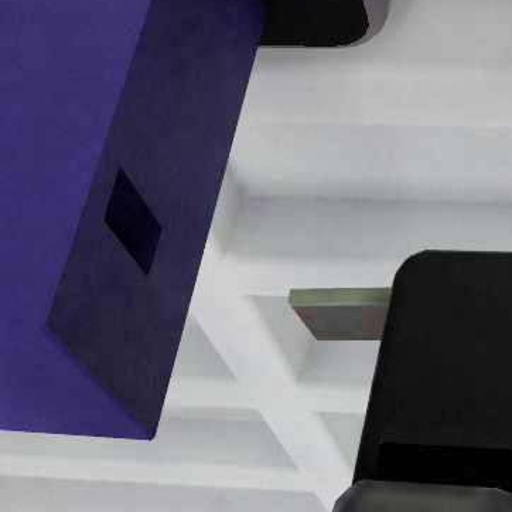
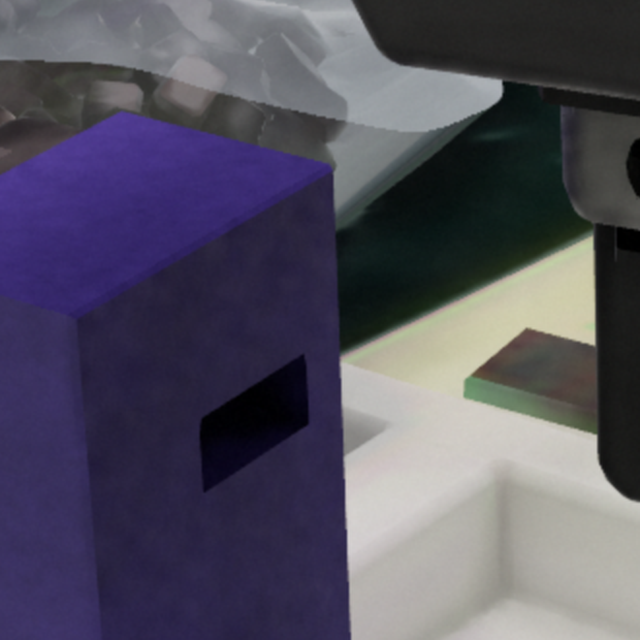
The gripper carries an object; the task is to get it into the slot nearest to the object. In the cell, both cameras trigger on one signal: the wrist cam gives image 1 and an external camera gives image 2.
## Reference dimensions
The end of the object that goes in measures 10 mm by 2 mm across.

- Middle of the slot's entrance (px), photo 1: (134, 223)
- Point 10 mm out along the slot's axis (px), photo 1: (213, 227)
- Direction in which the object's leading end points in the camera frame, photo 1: [-0.99, 0.03, 0.16]
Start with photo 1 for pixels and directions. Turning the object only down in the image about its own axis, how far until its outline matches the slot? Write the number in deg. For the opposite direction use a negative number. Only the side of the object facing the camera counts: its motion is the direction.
-1
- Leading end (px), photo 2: (494, 361)
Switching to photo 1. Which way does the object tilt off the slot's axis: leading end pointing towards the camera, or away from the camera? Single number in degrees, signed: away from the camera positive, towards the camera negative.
+4
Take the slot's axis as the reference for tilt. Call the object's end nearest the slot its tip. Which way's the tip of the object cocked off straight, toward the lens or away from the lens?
Away
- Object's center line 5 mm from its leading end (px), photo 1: (345, 315)
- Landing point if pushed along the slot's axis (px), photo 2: (261, 294)
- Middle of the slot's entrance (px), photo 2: (255, 422)
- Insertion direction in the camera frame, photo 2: [-0.75, -0.26, 0.61]
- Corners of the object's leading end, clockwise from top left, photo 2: (463, 376), (524, 325), (523, 346), (463, 397)
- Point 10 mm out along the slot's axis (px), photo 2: (348, 451)
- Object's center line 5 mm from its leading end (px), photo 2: (549, 376)
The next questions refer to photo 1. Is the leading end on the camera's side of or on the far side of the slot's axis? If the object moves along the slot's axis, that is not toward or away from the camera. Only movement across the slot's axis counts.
Camera's side
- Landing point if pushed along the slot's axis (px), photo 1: (102, 304)
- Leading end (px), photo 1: (302, 315)
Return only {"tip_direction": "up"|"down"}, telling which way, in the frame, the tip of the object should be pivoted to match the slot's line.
{"tip_direction": "up"}
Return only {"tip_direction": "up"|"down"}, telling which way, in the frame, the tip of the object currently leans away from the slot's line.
{"tip_direction": "down"}
